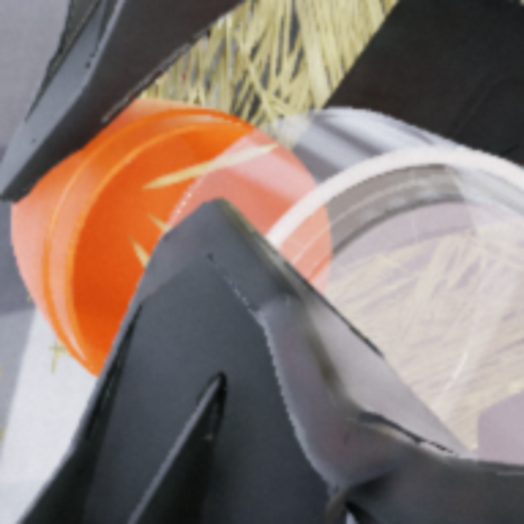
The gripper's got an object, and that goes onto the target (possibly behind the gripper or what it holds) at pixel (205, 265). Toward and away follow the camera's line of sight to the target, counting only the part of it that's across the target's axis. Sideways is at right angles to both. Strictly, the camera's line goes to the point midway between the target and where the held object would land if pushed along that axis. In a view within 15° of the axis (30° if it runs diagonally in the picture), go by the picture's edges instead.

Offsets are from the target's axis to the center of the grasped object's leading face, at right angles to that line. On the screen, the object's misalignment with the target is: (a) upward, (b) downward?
(a) upward
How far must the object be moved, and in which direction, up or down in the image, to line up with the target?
5 mm down
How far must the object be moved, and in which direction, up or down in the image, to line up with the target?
5 mm down
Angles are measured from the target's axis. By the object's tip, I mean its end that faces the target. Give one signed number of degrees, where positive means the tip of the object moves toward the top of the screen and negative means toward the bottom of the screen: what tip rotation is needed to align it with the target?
-5
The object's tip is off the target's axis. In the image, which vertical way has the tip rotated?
Up
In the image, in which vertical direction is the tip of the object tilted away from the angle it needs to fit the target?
Up
